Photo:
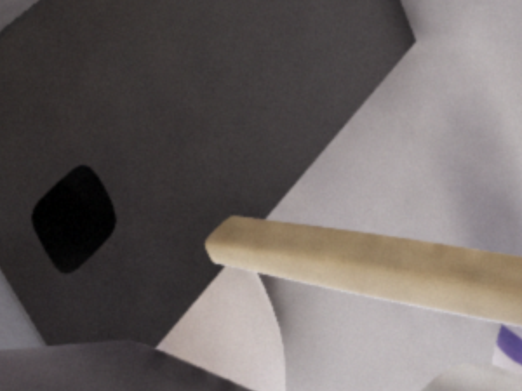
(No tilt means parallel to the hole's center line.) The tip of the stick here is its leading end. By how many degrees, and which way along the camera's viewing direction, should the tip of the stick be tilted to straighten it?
6° toward the camera
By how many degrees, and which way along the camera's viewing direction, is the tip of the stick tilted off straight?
6° away from the camera
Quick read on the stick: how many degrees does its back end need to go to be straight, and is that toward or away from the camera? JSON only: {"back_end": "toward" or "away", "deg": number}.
{"back_end": "away", "deg": 6}
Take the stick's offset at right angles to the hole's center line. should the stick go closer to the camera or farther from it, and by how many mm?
closer to the camera, 6.5 mm
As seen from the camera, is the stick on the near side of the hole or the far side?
far
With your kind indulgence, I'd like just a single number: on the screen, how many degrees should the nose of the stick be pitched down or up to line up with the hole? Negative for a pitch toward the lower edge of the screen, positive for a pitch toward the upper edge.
-2°
